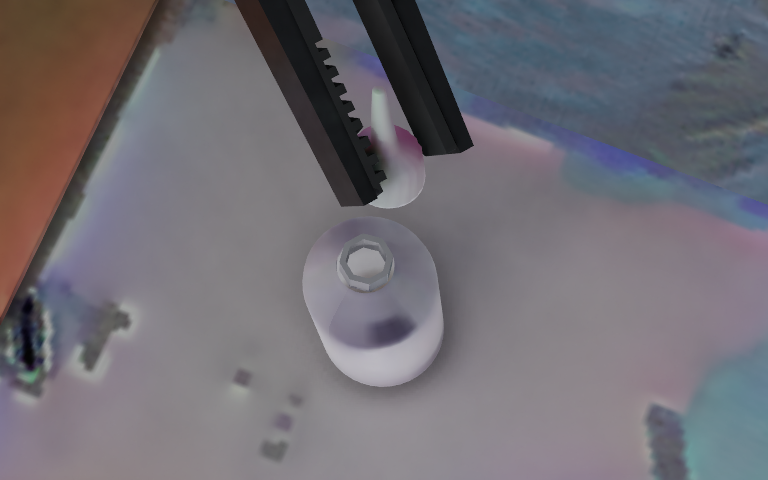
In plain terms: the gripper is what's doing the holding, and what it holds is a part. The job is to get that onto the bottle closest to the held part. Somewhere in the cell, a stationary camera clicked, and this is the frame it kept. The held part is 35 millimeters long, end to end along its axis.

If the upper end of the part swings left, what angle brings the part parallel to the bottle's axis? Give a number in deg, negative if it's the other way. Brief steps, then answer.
Lower end at (388, 178)
30 mm back along its center line: (382, 102)
If it were straight, that would be at (391, 126)
The difference has a component of 11.0 px left
At about 4.88 px/mm, that's 11.0 / 4.88 = 2.3 mm
Its upper end leans asin(2.3 / 30) = 4° that way, so its lower end points right
So: -4

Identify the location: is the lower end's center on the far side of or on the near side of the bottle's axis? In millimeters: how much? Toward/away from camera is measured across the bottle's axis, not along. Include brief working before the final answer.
Lower end at (388, 178), bottle at (366, 258)
Gap along the axis ≈ 34.4 mm
Pushed straight on, it lands at (384, 229)
Its miss has a component of 30.5 px to the far side
Scale that way ≈ 3.99 px/mm
Offset = 30.5 / 3.99 = 7.6 mm
So: Far side, 7.6 mm

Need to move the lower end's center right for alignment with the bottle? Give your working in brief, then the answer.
Lower end at (388, 178), bottle at (366, 258)
Gap along the axis ≈ 34.4 mm
Pushed straight on, it lands at (384, 229)
Its miss has a component of 16.9 px right
Scale that way ≈ 4.21 px/mm
Offset = 16.9 / 4.21 = 4.0 mm
So: No

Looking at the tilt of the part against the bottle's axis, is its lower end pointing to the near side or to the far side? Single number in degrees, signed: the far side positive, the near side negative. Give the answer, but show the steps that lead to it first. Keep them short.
Lower end at (388, 178)
30 mm back along its center line: (382, 102)
If it were straight, that would be at (391, 126)
The difference has a component of 25.0 px to the far side
At about 4.51 px/mm, that's 25.0 / 4.51 = 5.5 mm
Its upper end leans asin(5.5 / 30) = 11° that way, so its lower end points to the near side
So: -11

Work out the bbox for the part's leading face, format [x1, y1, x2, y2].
[350, 146, 425, 210]

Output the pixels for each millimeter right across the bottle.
4.2

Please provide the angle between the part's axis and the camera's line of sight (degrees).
32 degrees

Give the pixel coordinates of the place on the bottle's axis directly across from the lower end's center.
(368, 210)
